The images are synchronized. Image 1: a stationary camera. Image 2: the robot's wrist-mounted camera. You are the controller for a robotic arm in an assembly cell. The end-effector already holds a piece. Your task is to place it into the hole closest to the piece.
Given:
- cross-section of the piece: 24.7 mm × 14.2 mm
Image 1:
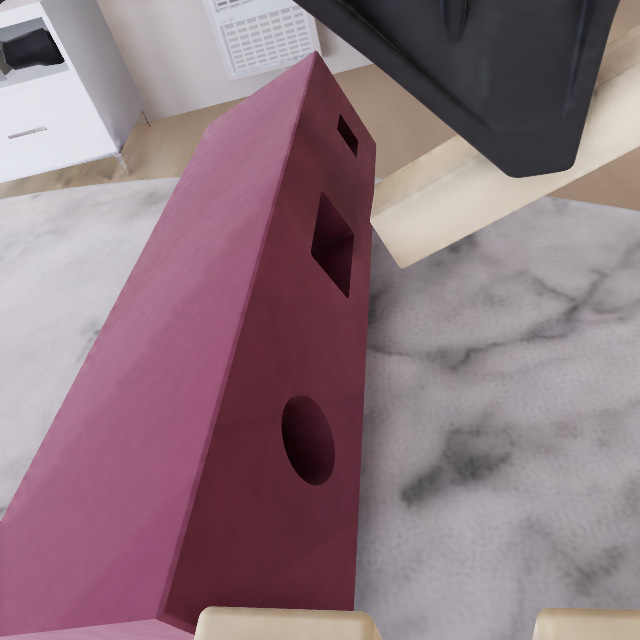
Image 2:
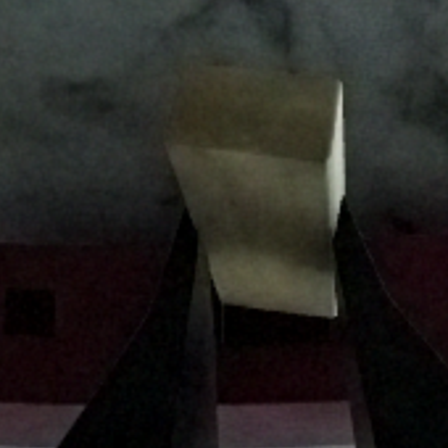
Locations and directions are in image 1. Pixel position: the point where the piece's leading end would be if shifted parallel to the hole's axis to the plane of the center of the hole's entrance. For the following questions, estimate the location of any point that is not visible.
(338, 248)

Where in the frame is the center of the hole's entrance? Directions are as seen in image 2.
(281, 311)

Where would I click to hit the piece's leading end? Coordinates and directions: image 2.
(283, 281)

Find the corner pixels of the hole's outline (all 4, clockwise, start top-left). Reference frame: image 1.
(321, 189), (354, 233), (348, 299), (310, 254)

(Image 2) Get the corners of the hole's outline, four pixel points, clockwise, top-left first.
(220, 279), (338, 275), (343, 341), (222, 346)

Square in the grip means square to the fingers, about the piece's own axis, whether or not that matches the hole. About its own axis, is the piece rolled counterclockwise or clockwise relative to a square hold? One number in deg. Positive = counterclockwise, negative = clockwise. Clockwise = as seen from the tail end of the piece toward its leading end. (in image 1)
-13.4

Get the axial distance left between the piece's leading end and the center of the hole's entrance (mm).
13.7 mm

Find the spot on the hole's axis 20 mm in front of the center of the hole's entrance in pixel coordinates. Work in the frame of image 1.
(406, 208)

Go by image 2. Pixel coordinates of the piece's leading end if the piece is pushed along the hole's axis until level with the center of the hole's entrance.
(281, 303)

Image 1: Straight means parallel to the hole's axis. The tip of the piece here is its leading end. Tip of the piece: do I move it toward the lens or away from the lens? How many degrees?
Away from the lens, 4.2°

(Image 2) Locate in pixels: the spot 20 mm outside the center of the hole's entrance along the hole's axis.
(285, 279)

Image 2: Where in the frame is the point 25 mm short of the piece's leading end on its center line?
(275, 238)

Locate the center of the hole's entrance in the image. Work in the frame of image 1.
(334, 242)

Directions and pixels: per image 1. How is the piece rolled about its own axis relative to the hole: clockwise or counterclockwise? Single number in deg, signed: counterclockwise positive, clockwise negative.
-12.2

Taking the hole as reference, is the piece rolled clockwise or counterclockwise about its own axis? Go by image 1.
Clockwise

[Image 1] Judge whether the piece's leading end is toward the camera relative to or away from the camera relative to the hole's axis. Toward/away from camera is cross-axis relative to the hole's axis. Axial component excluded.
Away

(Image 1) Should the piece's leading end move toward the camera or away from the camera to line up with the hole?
Toward

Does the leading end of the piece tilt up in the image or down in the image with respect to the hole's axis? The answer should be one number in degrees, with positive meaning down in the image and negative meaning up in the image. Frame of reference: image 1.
+3.9

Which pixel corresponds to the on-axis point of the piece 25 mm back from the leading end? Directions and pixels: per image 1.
(484, 170)

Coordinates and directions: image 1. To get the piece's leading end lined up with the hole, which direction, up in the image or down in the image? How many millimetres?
Up, 1.6 mm

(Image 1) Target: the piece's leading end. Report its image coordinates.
(386, 225)
